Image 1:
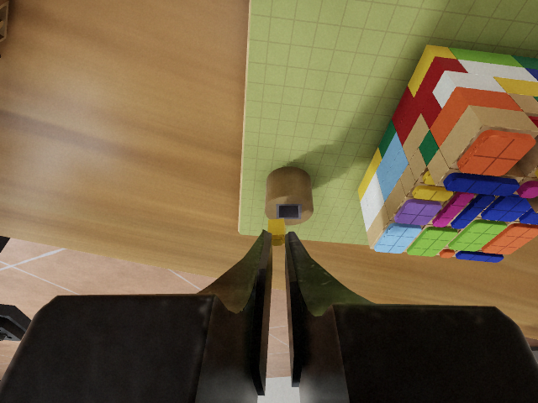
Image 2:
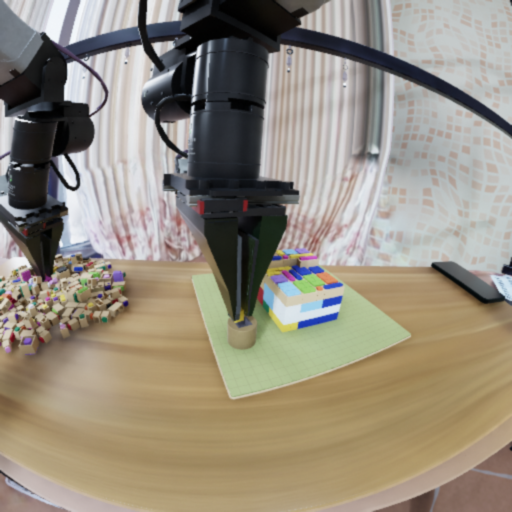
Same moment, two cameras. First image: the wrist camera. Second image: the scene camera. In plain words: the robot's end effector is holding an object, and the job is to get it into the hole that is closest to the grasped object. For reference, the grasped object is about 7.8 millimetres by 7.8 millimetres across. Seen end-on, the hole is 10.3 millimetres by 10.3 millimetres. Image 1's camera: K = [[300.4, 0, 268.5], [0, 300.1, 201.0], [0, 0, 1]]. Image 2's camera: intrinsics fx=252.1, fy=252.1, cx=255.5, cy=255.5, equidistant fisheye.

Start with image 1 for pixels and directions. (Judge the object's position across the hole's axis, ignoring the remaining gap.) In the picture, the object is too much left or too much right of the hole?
Too much left
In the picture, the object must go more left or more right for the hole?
More right
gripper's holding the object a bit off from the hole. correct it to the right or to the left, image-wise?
to the right
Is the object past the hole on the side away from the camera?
Yes
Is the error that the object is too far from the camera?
Yes
